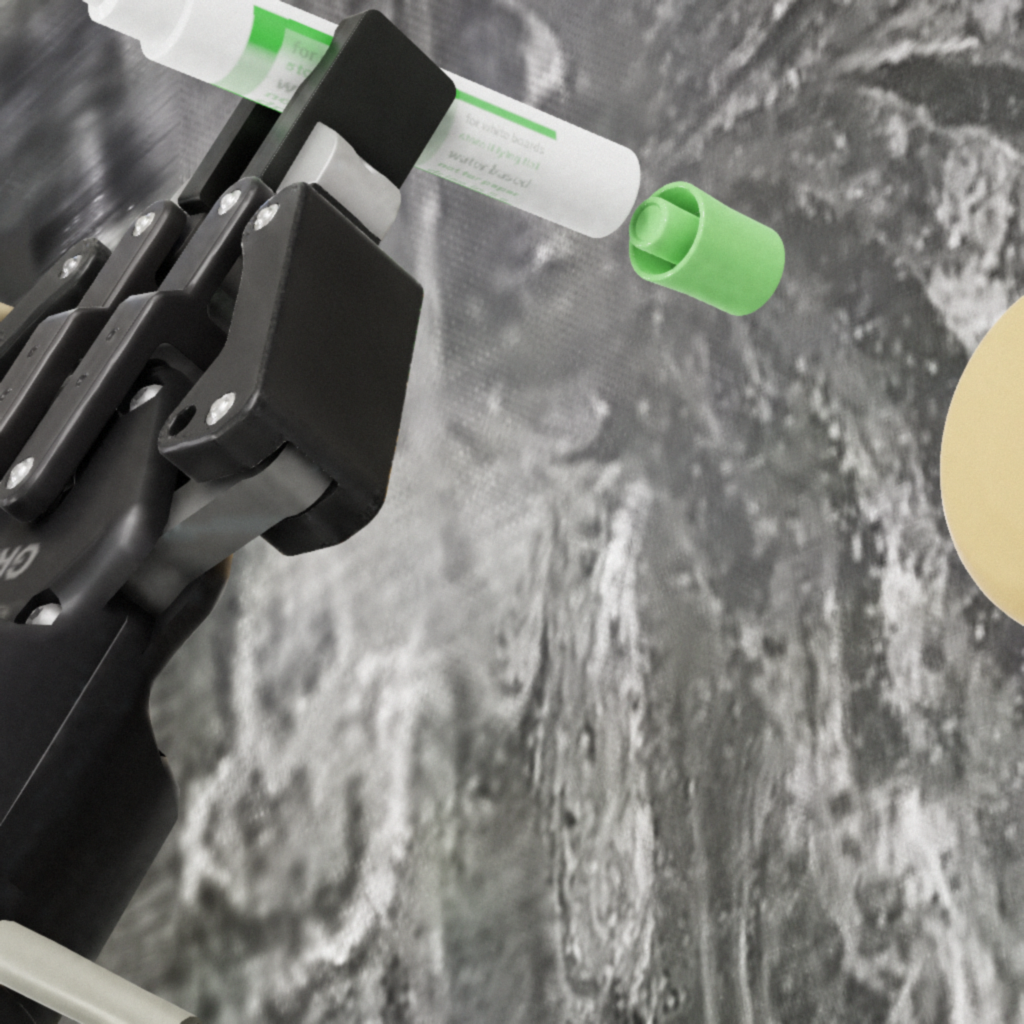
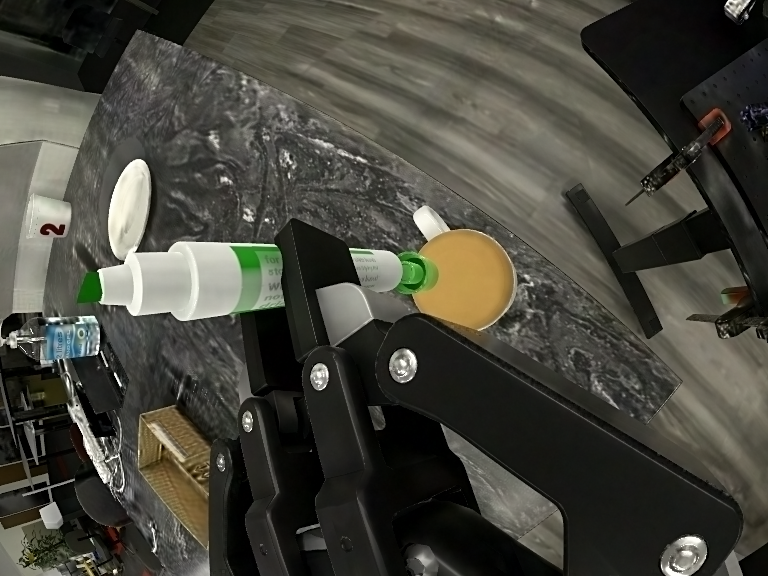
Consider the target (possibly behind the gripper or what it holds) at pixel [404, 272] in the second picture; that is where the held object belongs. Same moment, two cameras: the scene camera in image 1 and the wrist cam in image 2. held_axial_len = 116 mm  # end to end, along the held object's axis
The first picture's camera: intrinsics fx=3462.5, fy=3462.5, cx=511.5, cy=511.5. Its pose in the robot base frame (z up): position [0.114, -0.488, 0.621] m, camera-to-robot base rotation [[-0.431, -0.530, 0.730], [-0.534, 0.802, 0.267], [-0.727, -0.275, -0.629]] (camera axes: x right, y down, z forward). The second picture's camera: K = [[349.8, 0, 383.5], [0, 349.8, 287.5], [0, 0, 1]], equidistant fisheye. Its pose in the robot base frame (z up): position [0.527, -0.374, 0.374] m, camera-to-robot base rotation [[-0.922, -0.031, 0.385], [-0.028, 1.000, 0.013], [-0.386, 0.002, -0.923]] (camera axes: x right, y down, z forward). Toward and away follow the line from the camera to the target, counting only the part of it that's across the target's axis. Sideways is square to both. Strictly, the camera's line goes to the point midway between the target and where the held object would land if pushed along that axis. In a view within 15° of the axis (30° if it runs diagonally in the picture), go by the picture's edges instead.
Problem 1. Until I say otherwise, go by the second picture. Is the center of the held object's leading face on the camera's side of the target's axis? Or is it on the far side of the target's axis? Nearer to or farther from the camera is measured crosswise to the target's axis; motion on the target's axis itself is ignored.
far side

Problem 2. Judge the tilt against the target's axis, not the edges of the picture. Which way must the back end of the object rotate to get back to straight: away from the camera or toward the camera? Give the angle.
Toward the camera, 5.2°

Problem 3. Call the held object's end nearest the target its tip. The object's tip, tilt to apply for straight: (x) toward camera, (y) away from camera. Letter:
y

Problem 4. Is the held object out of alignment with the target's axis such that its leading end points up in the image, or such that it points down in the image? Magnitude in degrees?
up, 4.3 degrees

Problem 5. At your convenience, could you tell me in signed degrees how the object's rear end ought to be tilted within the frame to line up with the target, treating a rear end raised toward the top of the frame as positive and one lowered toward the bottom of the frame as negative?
+4.3°

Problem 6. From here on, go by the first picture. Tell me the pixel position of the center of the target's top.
(646, 221)

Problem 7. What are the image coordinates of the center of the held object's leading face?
(612, 193)

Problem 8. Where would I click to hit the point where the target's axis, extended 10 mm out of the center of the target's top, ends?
(606, 202)

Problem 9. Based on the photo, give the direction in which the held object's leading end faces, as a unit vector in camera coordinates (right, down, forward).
[0.80, 0.27, 0.54]

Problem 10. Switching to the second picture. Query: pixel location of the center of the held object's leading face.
(385, 270)

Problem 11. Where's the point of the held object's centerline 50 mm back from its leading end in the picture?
(305, 274)

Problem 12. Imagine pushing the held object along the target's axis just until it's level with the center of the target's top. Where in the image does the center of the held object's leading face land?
(388, 271)

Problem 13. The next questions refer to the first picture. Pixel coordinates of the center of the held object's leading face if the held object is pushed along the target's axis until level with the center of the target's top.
(629, 202)

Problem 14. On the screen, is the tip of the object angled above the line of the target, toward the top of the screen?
Yes

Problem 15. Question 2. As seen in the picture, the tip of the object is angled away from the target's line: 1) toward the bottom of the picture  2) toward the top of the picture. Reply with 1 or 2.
2
